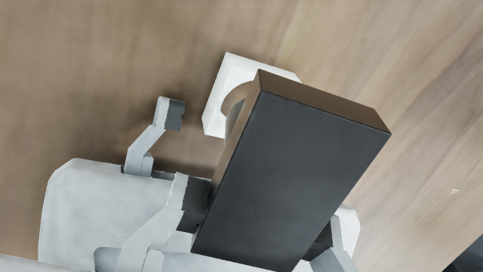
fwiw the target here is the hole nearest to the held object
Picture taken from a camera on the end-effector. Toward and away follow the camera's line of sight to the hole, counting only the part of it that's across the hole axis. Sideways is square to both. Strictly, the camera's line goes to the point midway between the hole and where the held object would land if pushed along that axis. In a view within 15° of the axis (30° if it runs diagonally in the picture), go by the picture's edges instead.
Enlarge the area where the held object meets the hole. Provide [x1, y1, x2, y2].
[150, 20, 380, 250]
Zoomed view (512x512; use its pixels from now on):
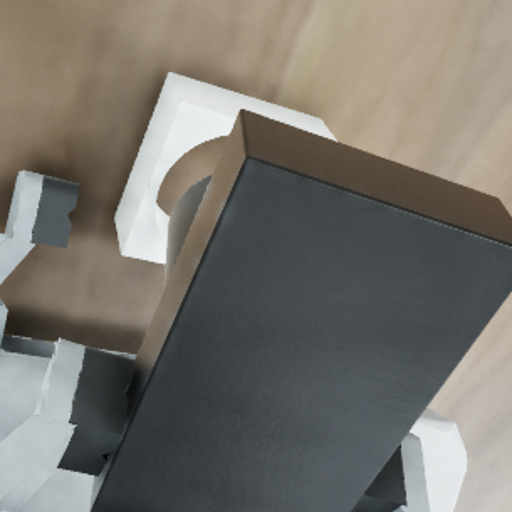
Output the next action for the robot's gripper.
Tilt the held object's back end 9° to the right and 6° away from the viewer, pivoting on its leading end. Move the held object 5.5 mm away from the viewer. Then guide it straight in.
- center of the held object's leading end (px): x=241, y=233
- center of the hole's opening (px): x=230, y=203
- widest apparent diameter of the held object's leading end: 148 px
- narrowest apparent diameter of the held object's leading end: 125 px
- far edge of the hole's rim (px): x=253, y=258
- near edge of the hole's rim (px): x=205, y=141
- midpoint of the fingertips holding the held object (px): x=233, y=396
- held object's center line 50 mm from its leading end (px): x=254, y=372
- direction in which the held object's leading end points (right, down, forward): [-0.01, -0.55, 0.83]
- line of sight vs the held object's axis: 32°
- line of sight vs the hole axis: 34°
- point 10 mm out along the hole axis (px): x=239, y=223
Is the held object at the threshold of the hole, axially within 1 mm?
no
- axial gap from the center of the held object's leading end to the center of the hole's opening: 22.1 mm
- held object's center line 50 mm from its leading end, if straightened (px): x=301, y=377
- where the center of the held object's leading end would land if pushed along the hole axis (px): x=222, y=188
